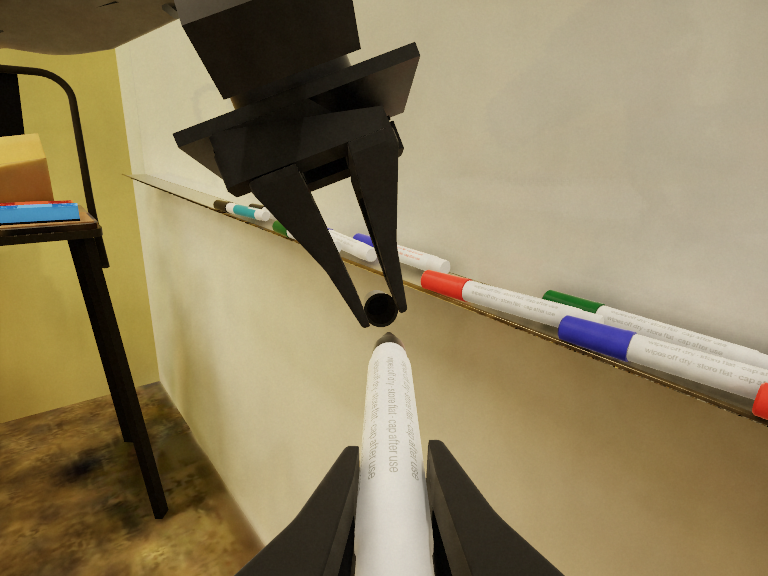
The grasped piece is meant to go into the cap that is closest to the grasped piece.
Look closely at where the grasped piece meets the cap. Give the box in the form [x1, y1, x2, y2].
[330, 270, 430, 370]
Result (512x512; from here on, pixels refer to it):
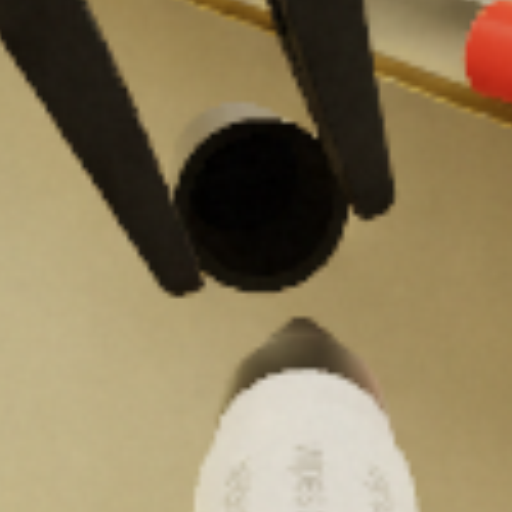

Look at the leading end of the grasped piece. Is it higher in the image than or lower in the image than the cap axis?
Lower

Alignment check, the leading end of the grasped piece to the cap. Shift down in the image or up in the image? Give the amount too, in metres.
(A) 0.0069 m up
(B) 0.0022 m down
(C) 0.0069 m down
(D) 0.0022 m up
A

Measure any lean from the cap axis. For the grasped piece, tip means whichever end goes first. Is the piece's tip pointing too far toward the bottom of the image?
No

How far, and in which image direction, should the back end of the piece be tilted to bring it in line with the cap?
4° to the right

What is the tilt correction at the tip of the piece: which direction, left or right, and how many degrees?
Left, 4°

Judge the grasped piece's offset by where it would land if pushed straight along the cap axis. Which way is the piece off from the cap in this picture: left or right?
right

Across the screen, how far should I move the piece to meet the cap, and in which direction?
0.9 mm to the left
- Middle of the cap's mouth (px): (260, 205)
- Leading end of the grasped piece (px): (300, 329)
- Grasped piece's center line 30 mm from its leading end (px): (304, 472)
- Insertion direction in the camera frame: [-0.08, -0.06, 1.00]
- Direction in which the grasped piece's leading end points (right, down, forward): [0.00, -0.26, 0.97]
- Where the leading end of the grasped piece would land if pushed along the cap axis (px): (269, 273)
